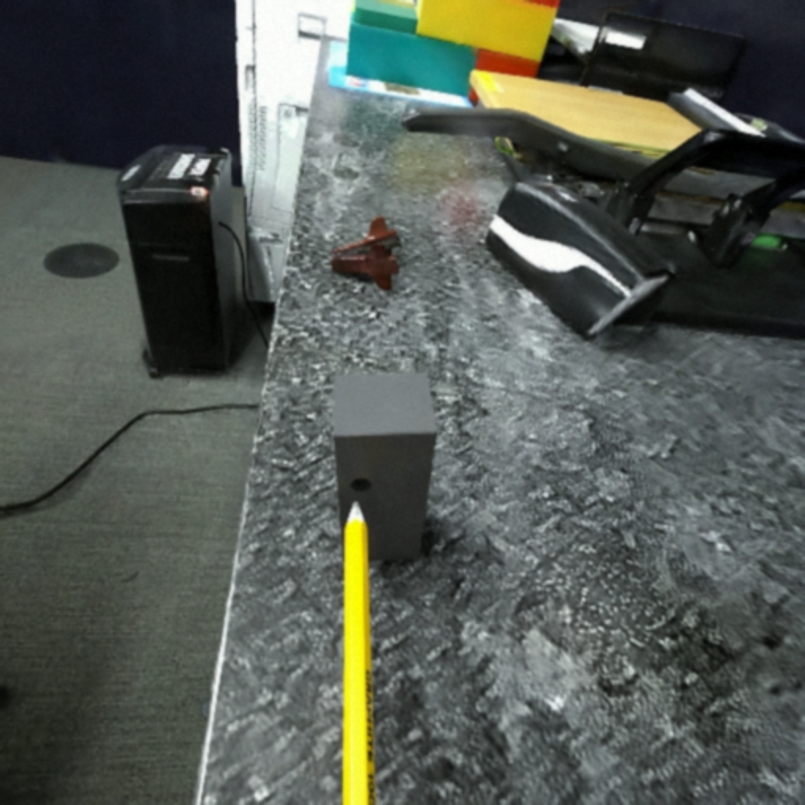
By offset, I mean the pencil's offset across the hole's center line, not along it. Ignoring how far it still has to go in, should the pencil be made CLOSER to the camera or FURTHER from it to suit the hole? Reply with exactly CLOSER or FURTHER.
CLOSER
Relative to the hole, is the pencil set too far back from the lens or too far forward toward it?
Too far back from the lens, 4.2 mm.
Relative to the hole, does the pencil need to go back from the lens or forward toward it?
Forward toward the lens, 4.2 mm.
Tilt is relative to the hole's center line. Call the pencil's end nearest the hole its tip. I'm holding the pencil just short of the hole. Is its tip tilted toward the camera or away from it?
Away from the camera.
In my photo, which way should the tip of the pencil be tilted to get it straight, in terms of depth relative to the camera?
Toward the camera
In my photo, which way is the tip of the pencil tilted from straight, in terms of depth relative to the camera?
Away from the camera
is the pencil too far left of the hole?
yes
